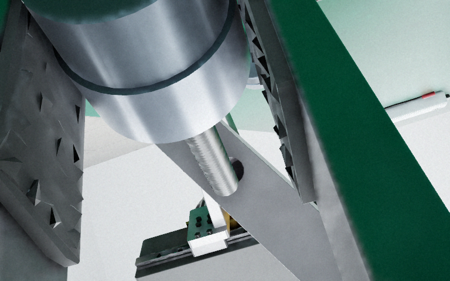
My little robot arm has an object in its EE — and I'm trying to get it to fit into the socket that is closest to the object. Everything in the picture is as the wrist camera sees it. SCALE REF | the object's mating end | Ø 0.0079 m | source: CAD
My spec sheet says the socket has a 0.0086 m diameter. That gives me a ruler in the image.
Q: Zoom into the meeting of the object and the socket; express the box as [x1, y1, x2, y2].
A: [190, 120, 290, 220]
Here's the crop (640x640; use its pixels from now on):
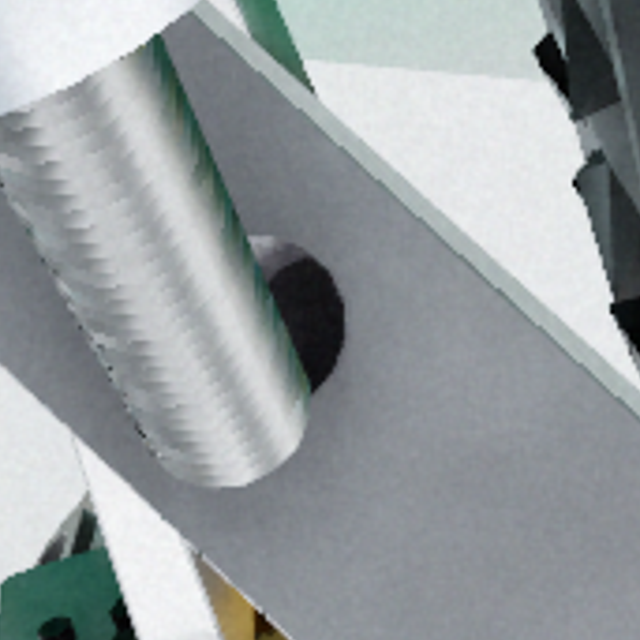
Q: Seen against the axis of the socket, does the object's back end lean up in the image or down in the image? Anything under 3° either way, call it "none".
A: Up
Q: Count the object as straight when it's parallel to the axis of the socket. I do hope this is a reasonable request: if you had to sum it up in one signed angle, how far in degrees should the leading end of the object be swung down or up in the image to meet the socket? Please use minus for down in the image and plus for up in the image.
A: +22.3°
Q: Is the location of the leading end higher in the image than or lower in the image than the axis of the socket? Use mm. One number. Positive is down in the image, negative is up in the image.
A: 4
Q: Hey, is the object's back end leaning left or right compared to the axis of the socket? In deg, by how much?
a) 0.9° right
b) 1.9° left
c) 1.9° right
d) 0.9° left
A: b
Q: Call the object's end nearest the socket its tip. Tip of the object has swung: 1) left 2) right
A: 2
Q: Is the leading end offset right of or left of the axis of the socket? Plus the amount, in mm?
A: 0 mm
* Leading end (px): [224, 405]
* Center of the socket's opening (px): [258, 324]
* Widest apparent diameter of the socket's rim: 178 px
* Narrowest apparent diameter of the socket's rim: 172 px
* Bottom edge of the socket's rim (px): [258, 414]
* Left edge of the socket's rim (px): [170, 324]
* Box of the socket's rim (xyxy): [171, 237, 345, 412]
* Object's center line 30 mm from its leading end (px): [79, 109]
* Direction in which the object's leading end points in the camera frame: [0.18, 0.44, 0.88]
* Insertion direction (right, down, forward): [0.16, 0.07, 0.98]
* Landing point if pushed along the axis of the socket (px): [262, 403]
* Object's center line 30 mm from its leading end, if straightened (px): [92, 410]
